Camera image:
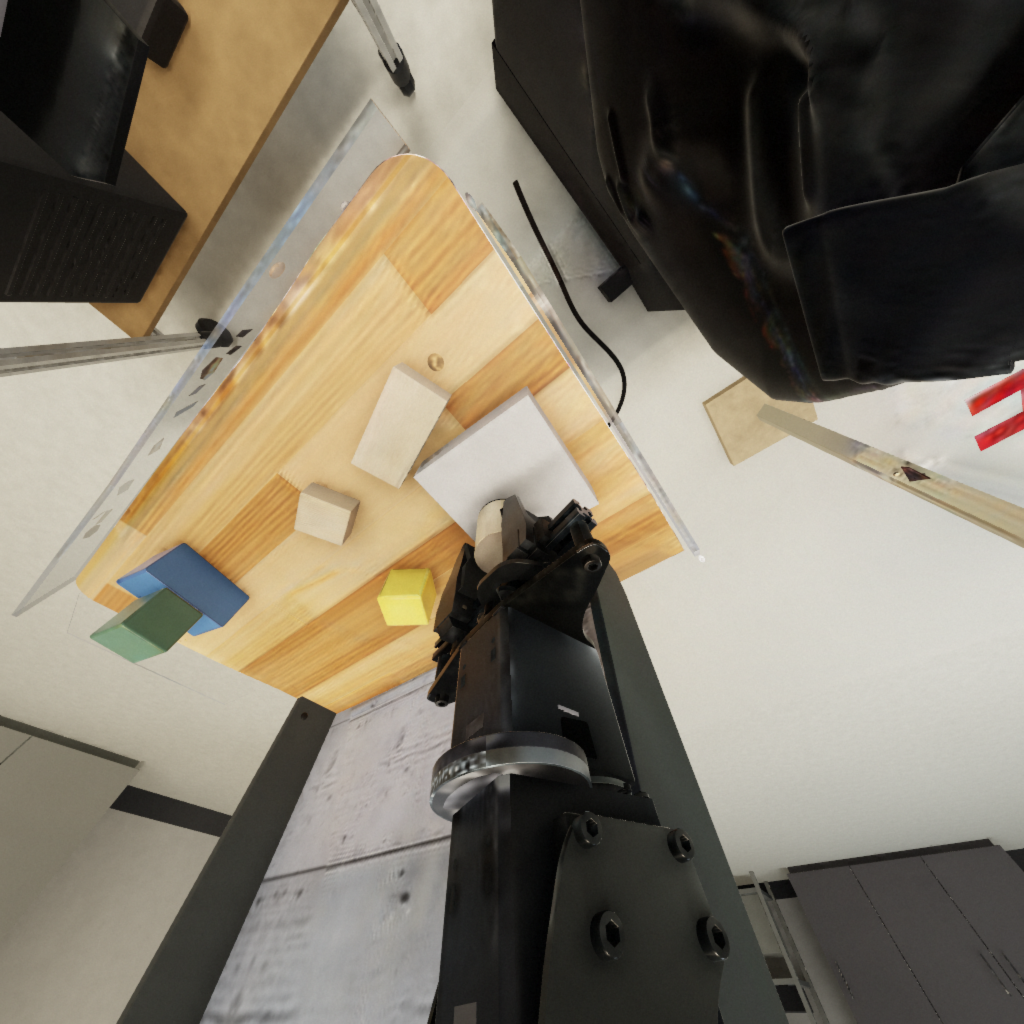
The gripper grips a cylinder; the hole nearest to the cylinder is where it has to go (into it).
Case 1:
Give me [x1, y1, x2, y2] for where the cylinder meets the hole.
[430, 450, 540, 560]
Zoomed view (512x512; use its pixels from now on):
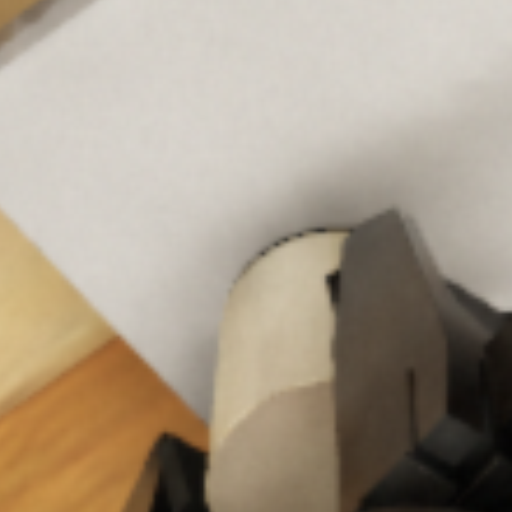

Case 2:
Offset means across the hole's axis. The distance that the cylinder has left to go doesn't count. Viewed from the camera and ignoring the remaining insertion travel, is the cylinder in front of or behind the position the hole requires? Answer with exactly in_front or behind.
in_front

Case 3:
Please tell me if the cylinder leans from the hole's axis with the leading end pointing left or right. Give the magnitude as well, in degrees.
3° left

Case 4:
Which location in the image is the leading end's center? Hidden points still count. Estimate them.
(340, 334)

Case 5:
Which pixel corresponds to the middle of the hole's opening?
(342, 330)

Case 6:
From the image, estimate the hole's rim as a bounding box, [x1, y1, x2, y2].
[223, 227, 461, 425]

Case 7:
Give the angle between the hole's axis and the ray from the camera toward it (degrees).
34

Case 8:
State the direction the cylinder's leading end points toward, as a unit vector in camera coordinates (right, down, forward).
[-0.04, -0.52, 0.85]

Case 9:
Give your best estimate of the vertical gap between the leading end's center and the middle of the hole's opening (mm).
5.6

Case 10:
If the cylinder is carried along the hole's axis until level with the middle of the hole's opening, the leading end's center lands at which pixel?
(342, 309)
